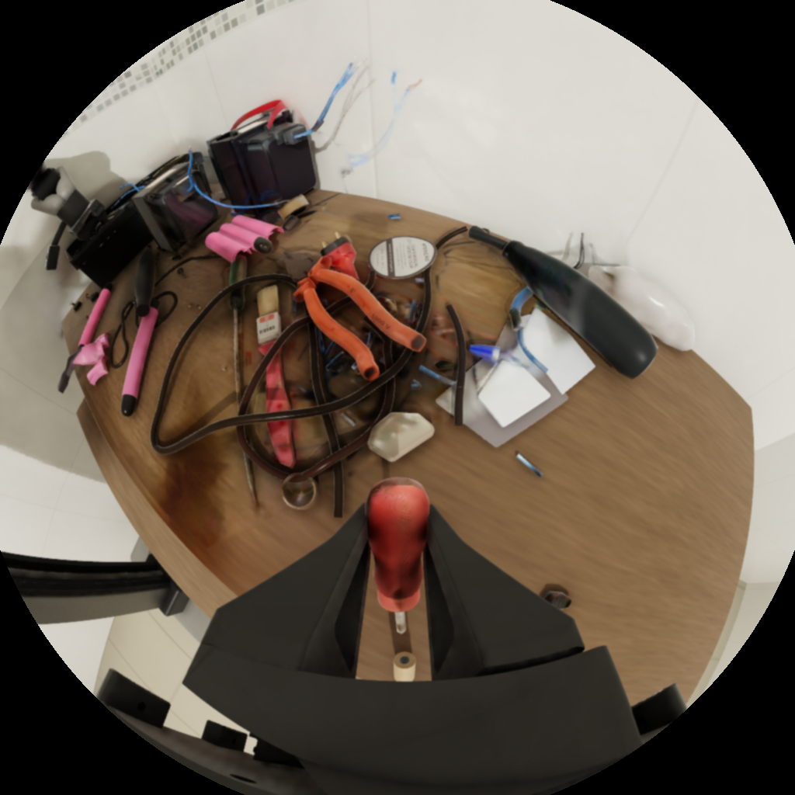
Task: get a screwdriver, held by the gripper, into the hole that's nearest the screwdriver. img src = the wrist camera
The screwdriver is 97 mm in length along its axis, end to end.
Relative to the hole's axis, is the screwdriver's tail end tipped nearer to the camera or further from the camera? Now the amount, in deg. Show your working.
If it were straight, the screwdriver would be seen about 33° from end-on
It's seen about 29° from end-on
Its tail end leans 33 - 29 = 4° nearer to the camera, so its leading end points further from the camera
Answer: Nearer, 4 deg

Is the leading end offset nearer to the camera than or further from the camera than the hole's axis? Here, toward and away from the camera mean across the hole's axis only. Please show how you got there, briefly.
Leading end at x=401, y=632, hole at x=404, y=660
Gap along the axis ≈ 23.9 mm
Pushed straight in, it lands at x=401, y=652
Its miss has a component of 7.4 px further from the camera
Scale that way ≈ 1.37 px/mm
Offset = 7.4 / 1.37 = 5.4 mm
Answer: Further

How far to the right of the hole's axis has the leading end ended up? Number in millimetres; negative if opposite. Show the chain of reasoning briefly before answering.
Leading end at x=401, y=632, hole at x=404, y=660
Gap along the axis ≈ 23.9 mm
Pushed straight in, it lands at x=401, y=652
Its miss has a component of 3.0 px to the left
Scale that way ≈ 1.78 px/mm
Offset = 3.0 / 1.78 = 1.7 mm
Answer: -1.7

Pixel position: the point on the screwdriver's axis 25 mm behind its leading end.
x=401, y=608

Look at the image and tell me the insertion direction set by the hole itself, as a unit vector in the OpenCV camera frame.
[0.01, 0.98, 0.19]

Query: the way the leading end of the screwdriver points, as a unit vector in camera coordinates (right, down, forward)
[0.02, 0.97, 0.26]

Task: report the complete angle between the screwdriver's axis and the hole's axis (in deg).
4 deg
